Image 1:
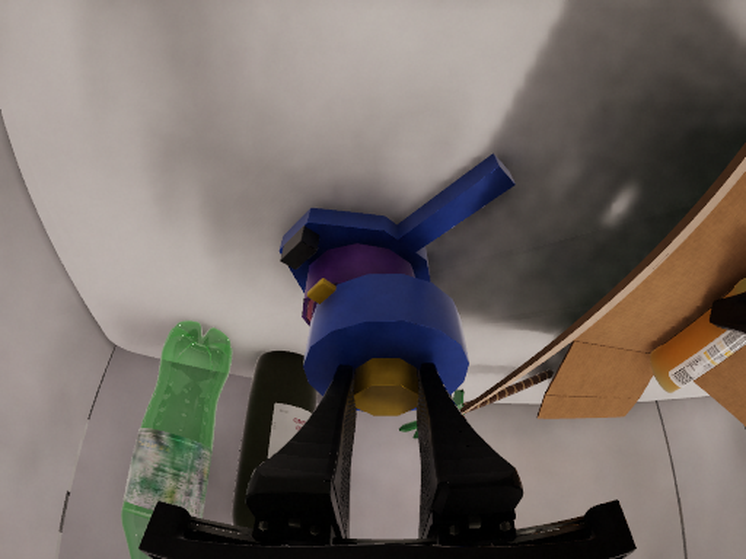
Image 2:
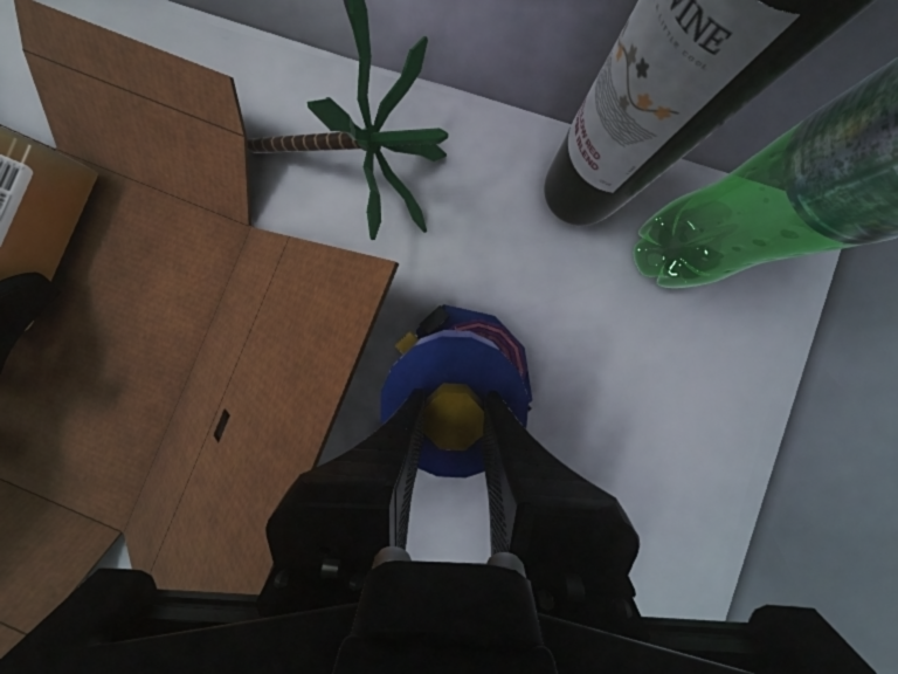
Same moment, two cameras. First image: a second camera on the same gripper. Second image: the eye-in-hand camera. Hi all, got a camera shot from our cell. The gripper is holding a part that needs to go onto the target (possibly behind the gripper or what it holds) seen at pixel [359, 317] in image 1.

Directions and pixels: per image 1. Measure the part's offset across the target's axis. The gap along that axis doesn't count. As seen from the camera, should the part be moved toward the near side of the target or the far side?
far

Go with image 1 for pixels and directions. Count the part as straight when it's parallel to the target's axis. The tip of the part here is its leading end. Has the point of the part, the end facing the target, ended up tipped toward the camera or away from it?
Away from it

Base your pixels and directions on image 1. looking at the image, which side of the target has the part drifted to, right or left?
right

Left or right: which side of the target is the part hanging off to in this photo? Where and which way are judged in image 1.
right
